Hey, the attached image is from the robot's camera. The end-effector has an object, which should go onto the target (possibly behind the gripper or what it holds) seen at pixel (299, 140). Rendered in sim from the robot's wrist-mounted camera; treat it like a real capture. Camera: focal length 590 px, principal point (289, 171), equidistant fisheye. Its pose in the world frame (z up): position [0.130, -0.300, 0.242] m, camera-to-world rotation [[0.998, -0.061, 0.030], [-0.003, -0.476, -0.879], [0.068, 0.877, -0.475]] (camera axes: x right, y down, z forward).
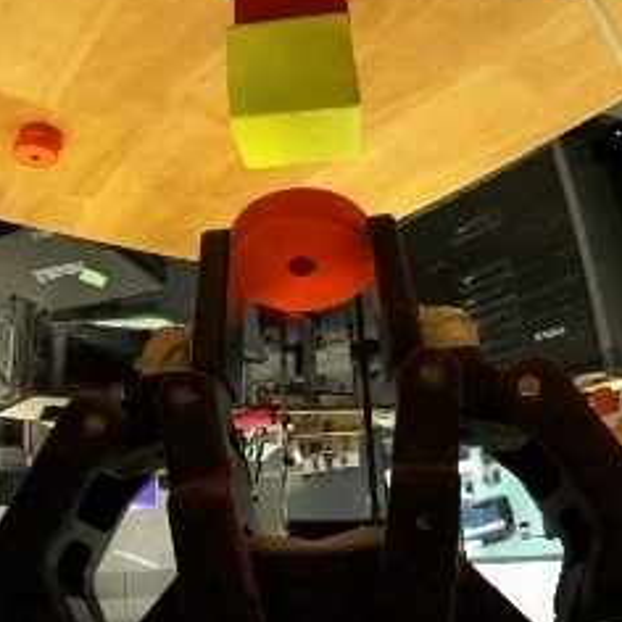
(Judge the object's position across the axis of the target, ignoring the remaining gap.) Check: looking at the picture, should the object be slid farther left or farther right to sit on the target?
Farther right
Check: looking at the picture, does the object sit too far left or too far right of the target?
Too far left
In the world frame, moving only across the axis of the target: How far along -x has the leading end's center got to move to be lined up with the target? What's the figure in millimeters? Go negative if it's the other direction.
-1.6
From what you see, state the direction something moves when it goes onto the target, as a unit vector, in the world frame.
[0.00, 0.00, -1.00]
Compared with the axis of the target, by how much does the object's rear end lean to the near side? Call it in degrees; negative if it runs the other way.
21.1
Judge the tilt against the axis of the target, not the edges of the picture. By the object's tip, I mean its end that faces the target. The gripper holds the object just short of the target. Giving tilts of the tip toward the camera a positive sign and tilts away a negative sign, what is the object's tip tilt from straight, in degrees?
-21.1°
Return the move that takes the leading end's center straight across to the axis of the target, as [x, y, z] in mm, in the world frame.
[1.6, 2.3, 0.0]
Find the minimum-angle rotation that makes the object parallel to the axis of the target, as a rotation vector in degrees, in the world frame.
[21, 2, 0]
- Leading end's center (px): (300, 237)
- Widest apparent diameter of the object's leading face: 143 px
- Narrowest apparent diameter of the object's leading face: 98 px
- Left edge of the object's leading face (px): (229, 242)
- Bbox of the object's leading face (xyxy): [229, 184, 372, 282]
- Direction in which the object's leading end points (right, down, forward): [-0.03, -0.65, 0.76]
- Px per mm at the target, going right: 3.7
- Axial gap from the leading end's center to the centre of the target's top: 27.3 mm
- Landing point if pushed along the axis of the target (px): (293, 145)
